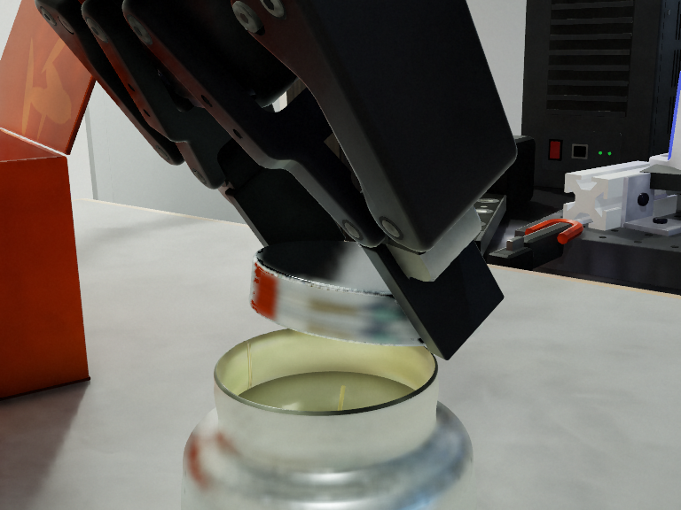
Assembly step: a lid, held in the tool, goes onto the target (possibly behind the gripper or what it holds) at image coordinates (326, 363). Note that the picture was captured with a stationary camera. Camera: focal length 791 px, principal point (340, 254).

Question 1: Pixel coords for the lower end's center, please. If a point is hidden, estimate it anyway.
(365, 309)
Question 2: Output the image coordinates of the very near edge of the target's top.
(323, 414)
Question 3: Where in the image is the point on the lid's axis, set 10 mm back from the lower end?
(369, 273)
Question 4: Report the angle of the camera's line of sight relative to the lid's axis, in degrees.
75
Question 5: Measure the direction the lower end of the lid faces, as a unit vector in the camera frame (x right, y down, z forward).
[-0.10, 0.98, 0.20]
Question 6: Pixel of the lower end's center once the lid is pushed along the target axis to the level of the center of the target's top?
(366, 347)
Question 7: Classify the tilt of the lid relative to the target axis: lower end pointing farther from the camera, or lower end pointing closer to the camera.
closer
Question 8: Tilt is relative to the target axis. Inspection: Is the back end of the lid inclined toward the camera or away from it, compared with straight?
The back end is inclined 4° away from the camera.
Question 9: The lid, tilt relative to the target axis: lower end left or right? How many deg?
7 deg left
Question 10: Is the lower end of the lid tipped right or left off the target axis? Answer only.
left
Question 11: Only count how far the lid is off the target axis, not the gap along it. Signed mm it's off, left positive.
-10.9 mm
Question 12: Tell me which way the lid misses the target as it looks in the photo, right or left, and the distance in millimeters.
Right, 10.9 millimeters
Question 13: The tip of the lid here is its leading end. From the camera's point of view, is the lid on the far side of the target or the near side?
The far side
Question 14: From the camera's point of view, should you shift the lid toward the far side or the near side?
The near side
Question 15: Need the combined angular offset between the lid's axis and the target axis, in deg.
8
